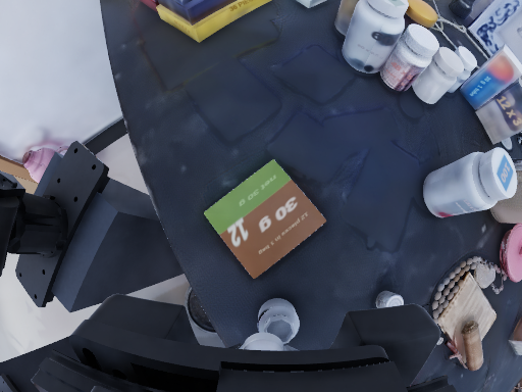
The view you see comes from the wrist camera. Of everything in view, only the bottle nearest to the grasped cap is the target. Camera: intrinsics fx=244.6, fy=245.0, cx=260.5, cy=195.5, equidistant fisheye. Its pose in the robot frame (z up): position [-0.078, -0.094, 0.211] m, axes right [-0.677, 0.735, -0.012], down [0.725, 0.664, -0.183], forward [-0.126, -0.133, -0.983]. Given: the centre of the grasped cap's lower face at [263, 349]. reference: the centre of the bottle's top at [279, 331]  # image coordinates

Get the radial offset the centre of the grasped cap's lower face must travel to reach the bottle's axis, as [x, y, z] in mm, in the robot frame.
[-12.7, 3.4, 0.0]

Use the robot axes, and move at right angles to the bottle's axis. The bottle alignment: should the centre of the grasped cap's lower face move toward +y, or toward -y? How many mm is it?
3.4 mm +y

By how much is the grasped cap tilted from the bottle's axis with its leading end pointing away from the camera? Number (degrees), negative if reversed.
-4

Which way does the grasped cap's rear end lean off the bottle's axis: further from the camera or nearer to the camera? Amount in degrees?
4 degrees further

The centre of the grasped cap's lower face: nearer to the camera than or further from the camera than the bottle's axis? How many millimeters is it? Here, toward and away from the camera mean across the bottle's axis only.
6.2 mm further

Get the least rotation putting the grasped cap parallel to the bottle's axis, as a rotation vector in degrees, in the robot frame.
[2, -4, 0]

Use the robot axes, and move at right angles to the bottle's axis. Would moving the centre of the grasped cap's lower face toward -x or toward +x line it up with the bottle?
-x
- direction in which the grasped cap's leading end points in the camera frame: [0.03, 0.11, 0.99]
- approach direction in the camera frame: [0.01, 0.18, 0.98]
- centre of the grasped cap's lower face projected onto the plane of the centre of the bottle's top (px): [263, 340]
